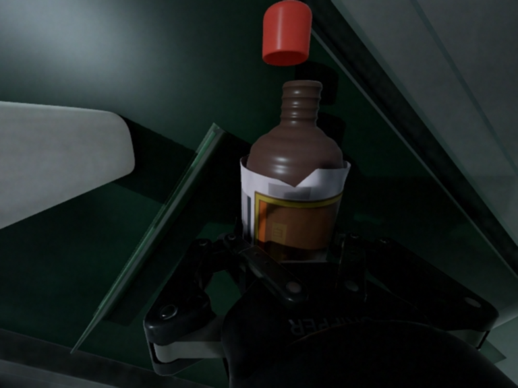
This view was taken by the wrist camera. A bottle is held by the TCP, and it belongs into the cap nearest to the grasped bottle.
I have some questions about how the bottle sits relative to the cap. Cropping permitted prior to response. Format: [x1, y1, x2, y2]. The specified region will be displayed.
[190, 0, 390, 200]
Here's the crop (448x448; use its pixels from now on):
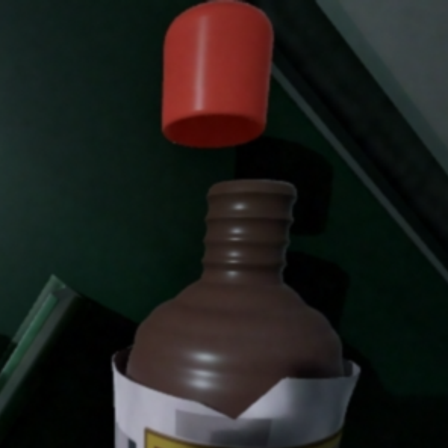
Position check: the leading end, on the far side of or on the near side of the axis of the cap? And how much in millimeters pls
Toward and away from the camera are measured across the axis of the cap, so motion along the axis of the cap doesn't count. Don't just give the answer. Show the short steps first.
Leading end at [252, 186], cap at [212, 132]
Gap along the axis ≈ 13.4 mm
Pushed straight in, it lands at [257, 125]
Its miss has a component of 5.0 px to the near side
Scale that way ≈ 1.32 px/mm
Offset = 5.0 / 1.32 = 3.8 mm
Answer: near side, 3.8 mm
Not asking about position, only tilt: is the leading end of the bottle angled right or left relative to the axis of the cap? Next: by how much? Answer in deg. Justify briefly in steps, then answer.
Leading end at [252, 186]
50 mm back along its center line: [231, 366]
If it were straight, that would be at [234, 368]
The difference has a component of 3.7 px left
At about 3.13 px/mm, that's 3.7 / 3.13 = 1.2 mm
Its back end leans asin(1.2 / 50) = 1° that way, so its leading end points right
Answer: right, 1 degree
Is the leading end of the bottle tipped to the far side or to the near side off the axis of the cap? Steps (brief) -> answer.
If it were straight, the bottle would be seen about 80° from end-on
It's seen about 82° from end-on
Its back end leans 82 - 80 = 2° to the far side, so its leading end points to the near side
Answer: near side
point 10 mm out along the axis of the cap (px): [210, 176]
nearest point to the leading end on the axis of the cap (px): [209, 190]
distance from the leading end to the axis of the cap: 12.3 mm
